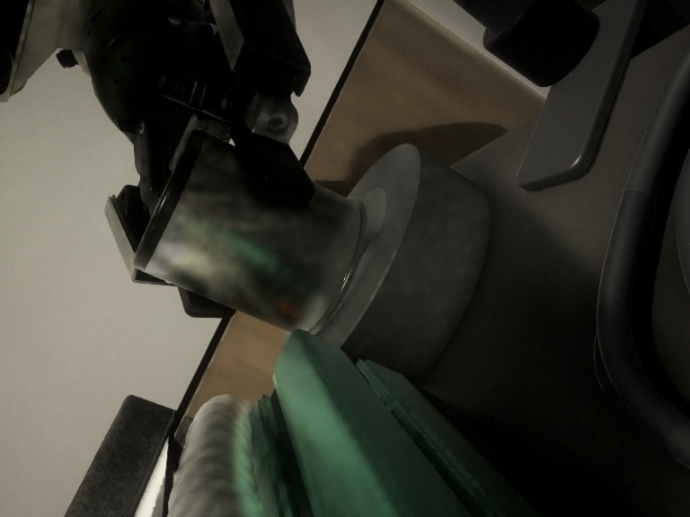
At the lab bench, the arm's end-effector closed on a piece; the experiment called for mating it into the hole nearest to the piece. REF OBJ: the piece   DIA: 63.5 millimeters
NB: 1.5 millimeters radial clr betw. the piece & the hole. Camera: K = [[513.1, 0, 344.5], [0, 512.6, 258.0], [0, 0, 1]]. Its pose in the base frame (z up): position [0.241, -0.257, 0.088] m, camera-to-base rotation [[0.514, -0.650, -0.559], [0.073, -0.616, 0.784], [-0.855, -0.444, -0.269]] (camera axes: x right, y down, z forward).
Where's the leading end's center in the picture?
(326, 268)
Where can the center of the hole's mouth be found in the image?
(342, 258)
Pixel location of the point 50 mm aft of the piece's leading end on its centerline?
(214, 218)
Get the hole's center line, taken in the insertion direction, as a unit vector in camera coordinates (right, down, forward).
[0.85, 0.44, 0.27]
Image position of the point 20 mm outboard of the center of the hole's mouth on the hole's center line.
(300, 236)
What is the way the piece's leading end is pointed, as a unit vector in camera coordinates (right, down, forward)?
[0.85, 0.39, 0.36]
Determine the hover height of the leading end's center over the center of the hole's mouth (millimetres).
3.6 mm
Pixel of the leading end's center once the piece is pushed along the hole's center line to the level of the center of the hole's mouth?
(333, 272)
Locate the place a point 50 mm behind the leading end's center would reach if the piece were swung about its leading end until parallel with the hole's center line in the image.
(216, 212)
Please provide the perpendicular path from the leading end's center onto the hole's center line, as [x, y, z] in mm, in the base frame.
[6.2, 3.0, 0.0]
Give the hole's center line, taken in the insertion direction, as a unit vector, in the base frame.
[0.00, 0.00, -1.00]
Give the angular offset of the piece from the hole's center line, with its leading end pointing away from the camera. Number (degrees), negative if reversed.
5.5
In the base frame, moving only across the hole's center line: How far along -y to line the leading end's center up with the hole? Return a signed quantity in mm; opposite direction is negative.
-3.0
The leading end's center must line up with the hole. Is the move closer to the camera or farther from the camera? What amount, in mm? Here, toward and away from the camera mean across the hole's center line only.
Closer, 1.3 mm
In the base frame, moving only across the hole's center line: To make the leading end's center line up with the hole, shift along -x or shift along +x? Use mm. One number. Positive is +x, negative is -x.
6.2
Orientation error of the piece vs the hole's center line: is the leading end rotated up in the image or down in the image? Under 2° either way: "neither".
Up
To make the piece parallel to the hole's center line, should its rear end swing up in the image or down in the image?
Up
